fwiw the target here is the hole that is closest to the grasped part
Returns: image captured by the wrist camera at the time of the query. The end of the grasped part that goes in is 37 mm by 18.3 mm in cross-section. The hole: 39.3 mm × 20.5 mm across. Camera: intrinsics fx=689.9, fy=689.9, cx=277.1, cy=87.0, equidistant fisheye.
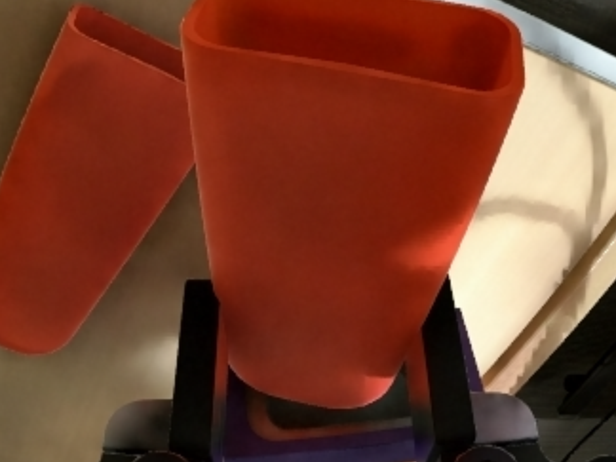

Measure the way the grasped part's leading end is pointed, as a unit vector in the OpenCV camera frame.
[-0.03, 0.76, 0.65]
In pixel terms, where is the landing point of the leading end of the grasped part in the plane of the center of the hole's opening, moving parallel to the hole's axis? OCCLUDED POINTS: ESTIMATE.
[306, 382]
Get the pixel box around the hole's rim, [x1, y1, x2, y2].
[260, 343, 428, 432]
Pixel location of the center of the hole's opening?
[344, 387]
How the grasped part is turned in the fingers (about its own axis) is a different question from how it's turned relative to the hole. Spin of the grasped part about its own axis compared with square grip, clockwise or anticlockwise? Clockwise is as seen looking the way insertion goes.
clockwise
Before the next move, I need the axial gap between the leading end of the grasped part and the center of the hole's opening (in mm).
3
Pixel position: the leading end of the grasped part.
[307, 377]
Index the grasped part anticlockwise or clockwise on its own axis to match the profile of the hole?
anticlockwise
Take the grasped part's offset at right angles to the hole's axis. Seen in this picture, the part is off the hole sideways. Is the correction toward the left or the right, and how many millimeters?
Toward the right, 9 mm
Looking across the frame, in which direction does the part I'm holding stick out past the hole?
To the left.
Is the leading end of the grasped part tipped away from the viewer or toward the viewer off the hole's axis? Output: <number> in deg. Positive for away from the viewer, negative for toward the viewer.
-0.5
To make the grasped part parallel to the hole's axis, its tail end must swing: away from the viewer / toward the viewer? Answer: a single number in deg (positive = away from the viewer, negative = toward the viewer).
-0.5
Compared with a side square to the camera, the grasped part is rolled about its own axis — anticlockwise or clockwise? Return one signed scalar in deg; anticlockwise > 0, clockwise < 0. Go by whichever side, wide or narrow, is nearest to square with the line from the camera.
-4.5
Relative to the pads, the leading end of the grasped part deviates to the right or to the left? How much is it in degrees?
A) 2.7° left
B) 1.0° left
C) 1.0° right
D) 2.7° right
A
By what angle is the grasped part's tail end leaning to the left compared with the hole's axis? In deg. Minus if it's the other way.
0.9
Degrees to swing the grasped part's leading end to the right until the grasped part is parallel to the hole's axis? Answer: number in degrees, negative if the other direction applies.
-0.9
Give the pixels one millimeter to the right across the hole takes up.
4.0
